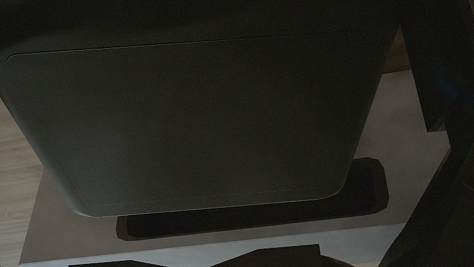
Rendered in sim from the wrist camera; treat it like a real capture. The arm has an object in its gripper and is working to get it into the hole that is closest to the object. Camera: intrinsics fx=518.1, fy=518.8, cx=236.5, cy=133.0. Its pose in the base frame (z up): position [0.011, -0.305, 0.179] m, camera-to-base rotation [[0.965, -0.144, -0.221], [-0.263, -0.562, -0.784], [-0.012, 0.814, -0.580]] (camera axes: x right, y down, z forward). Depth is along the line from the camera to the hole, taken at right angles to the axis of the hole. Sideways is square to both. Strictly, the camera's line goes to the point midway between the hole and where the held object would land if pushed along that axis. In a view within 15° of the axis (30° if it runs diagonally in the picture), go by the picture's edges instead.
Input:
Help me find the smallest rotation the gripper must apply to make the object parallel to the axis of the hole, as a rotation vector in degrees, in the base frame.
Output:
[-2, 0, 15]
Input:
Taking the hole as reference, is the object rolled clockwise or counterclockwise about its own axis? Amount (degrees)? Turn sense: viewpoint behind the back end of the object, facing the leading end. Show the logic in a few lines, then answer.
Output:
Across its leading end, its midline runs from (89, 199) to (325, 180)
Matched to the hole, that would run from (90, 189) to (326, 189)
So it's rolled about 5° counterclockwise
Final answer: Counterclockwise, 5°
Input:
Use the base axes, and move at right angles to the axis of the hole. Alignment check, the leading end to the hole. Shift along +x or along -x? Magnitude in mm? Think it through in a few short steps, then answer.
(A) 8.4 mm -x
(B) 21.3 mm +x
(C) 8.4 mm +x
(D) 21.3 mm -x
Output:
Move right ≈ 8.3 mm, along [0.88, 0.00, -0.47]
Move farther from the camera ≈ -2.4 mm, along [-0.47, 0.00, -0.88]
x: 8.3 × 0.88 + -2.4 × -0.47 = 8.4 mm
Final answer: C
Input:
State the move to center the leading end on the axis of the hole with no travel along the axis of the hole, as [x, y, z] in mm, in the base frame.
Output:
[8.5, 0.0, -1.8]
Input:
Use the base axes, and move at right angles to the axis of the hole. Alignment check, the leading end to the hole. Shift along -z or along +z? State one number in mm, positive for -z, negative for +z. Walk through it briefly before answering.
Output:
Move right ≈ 8.3 mm, along [0.88, 0.00, -0.47]
Move farther from the camera ≈ -2.4 mm, along [-0.47, 0.00, -0.88]
z: 8.3 × -0.47 + -2.4 × -0.88 = -1.8 mm
Final answer: 1.8
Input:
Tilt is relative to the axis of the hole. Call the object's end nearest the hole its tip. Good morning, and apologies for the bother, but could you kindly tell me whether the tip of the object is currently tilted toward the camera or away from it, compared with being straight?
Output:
Away
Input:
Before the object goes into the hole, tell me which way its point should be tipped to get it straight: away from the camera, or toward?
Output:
Toward
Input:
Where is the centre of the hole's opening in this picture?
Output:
(244, 200)
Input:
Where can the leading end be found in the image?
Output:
(208, 189)
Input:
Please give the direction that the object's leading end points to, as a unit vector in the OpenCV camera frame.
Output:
[0.01, 0.55, 0.83]
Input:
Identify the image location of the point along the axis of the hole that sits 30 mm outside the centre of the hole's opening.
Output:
(218, 153)
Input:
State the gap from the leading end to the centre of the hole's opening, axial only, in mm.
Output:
13.0 mm
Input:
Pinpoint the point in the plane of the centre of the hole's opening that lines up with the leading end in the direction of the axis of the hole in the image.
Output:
(220, 207)
